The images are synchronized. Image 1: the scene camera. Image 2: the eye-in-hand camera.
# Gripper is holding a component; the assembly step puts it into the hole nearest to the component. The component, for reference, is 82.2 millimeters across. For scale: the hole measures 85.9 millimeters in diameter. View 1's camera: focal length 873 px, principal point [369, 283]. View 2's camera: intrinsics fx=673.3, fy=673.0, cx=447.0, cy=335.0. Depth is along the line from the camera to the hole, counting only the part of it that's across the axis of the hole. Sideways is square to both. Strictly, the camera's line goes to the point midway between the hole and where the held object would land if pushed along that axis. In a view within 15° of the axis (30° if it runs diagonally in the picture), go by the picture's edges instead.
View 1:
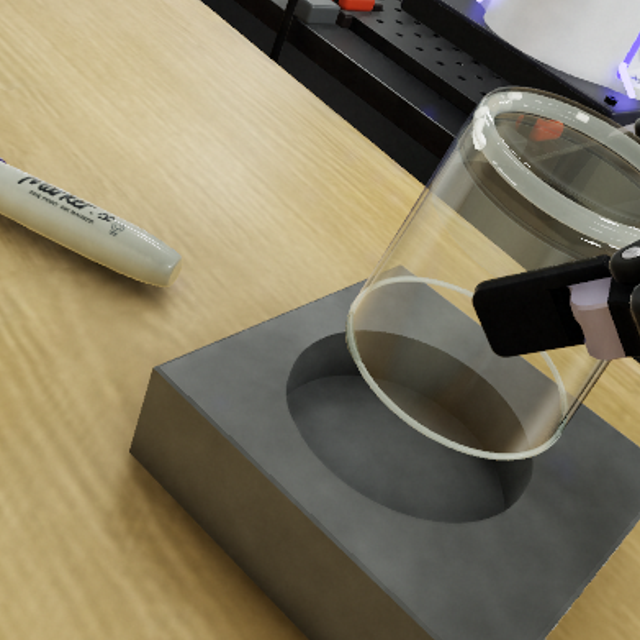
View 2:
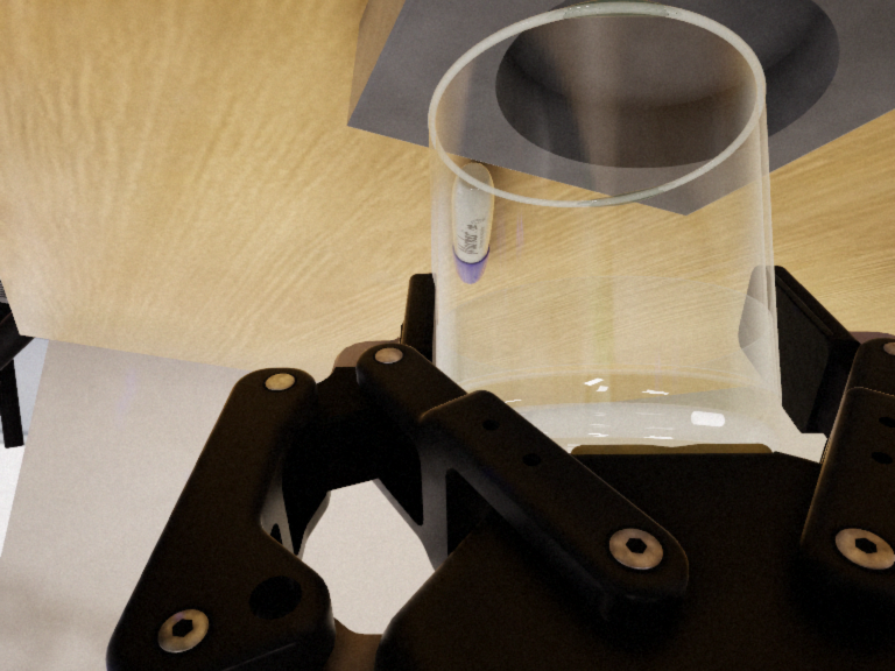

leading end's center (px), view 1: [457, 364]
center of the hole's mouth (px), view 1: [412, 417]
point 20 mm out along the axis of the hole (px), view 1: [435, 373]
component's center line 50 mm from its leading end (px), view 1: [529, 254]
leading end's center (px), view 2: [590, 121]
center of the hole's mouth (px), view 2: [657, 91]
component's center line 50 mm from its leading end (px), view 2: [596, 304]
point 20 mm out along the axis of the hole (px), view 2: [656, 158]
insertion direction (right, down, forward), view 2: [0.08, -0.97, 0.23]
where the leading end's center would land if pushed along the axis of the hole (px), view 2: [591, 72]
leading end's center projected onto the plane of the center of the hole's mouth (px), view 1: [441, 394]
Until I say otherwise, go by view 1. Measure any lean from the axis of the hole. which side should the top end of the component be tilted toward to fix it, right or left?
left
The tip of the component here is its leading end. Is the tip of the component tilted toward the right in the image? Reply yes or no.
no
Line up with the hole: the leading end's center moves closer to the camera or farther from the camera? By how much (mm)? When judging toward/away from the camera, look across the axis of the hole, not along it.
closer, 19.0 mm
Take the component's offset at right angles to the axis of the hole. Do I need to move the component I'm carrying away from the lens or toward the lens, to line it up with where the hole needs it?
I need to move it toward the lens.
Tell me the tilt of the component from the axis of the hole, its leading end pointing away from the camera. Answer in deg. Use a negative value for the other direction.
+2
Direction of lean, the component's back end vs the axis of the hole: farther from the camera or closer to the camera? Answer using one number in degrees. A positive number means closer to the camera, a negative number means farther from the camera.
+2
